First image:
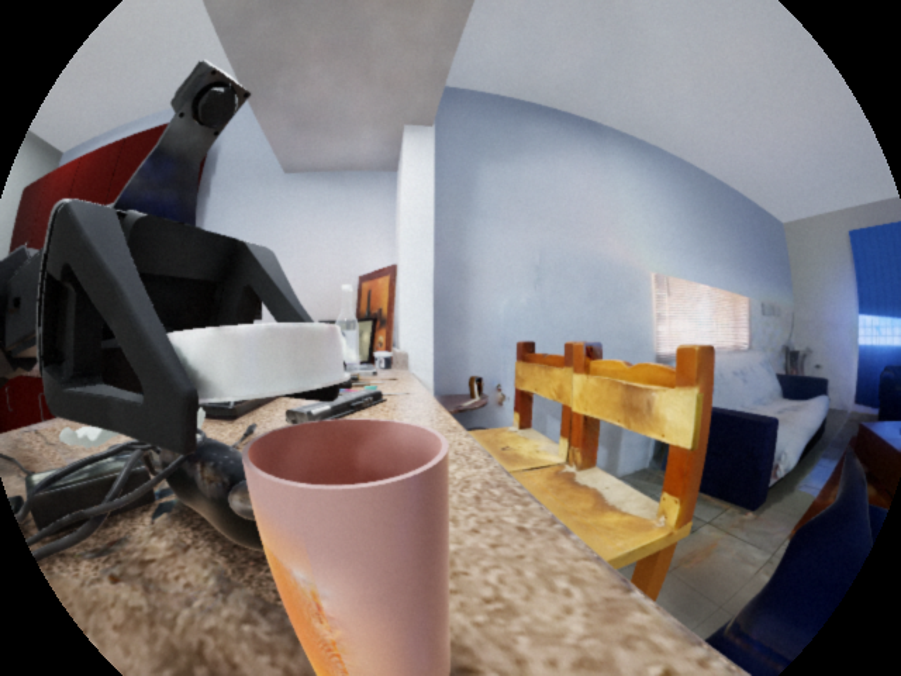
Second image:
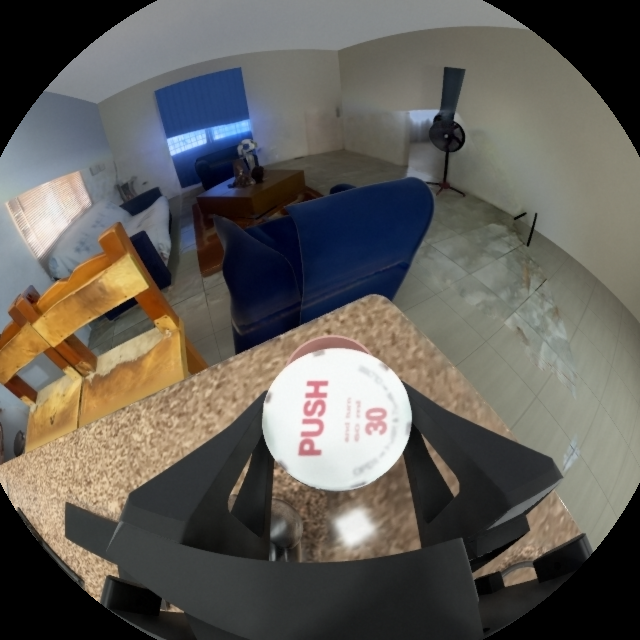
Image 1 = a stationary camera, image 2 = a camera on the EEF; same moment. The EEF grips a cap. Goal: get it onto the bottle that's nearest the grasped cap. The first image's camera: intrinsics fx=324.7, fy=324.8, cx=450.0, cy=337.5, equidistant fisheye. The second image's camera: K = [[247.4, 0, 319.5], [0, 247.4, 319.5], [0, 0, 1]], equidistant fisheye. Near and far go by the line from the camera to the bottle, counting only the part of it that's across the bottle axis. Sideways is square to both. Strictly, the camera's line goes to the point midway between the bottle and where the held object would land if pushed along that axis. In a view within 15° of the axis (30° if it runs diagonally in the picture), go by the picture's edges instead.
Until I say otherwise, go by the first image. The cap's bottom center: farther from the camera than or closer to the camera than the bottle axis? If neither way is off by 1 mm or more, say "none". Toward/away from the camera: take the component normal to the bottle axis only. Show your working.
The first image: bottom at [249, 386], bottle at [344, 443]
The second image: bottom at [336, 422], bottle at [330, 372]
Let g be the gap along the axis, d the offset away from the first image's camera, and s the offset to the right in the first image
s ≈ -23.9 mm
In the first image it looks 16.4 mm out along the axis: 0.95 g + 0.31 d + 0.05 s = 16.4
In the second image it looks 0.5 mm across the axis (right is positive): -0.77 d - 0.64 s = 0.5
Solving: g = 12.3 mm, d = 19.2 mm
So: farther

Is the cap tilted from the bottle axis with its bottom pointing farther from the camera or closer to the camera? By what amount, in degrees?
closer, 2°

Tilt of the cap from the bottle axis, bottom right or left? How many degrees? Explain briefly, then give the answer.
Bottom at [249, 386]
10 mm back along its center line: [245, 350]
If it were straight, that would be at [247, 350]
The difference has a component of 2.1 px left
At about 3.36 px/mm, that's 2.1 / 3.36 = 0.6 mm
Its back end leans asin(0.6 / 10) = 3° that way, so its bottom points right
So: right, 3°

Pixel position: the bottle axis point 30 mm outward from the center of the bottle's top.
[339, 316]

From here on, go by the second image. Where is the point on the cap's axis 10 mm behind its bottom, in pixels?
[336, 416]

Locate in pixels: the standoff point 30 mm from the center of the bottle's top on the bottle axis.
[327, 338]

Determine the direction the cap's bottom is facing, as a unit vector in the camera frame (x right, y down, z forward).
[0.07, 0.60, 0.80]

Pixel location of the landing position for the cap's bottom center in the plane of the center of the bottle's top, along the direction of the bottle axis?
[337, 429]

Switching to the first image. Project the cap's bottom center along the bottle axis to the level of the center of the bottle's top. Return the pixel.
[253, 428]

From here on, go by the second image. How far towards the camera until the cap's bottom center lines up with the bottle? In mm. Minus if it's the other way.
-30.8
